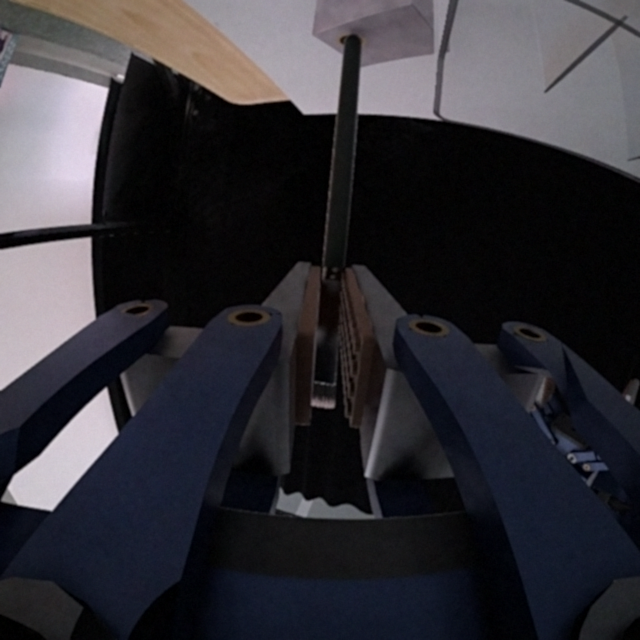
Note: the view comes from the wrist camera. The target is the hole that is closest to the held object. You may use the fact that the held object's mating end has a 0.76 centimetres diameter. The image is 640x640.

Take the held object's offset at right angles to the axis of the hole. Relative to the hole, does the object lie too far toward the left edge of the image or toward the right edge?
It lies too far toward the right edge.
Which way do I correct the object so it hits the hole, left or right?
left
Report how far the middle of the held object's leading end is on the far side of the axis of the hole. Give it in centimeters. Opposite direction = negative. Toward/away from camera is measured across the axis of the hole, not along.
-0.7
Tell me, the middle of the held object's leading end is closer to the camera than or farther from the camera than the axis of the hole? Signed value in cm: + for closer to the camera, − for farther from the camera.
0.7
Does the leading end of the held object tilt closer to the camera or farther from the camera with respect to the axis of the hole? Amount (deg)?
farther, 9.5°
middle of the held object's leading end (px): [353, 35]
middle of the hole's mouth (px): [351, 41]
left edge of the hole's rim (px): [339, 40]
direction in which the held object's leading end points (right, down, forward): [0.09, -0.99, -0.12]
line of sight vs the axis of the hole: 55.1°
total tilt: 9.5°
